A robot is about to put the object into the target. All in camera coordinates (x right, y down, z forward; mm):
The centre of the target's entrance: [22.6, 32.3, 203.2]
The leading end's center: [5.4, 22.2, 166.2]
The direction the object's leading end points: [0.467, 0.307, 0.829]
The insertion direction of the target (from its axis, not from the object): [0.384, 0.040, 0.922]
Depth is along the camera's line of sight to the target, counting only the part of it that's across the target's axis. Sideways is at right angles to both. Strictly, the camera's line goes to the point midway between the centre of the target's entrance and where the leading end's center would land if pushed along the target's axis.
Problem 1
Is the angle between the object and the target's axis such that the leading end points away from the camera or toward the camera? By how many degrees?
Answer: 1° toward
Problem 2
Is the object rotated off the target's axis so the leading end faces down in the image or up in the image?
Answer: down
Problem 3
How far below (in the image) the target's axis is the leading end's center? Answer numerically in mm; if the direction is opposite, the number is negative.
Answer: -8.6
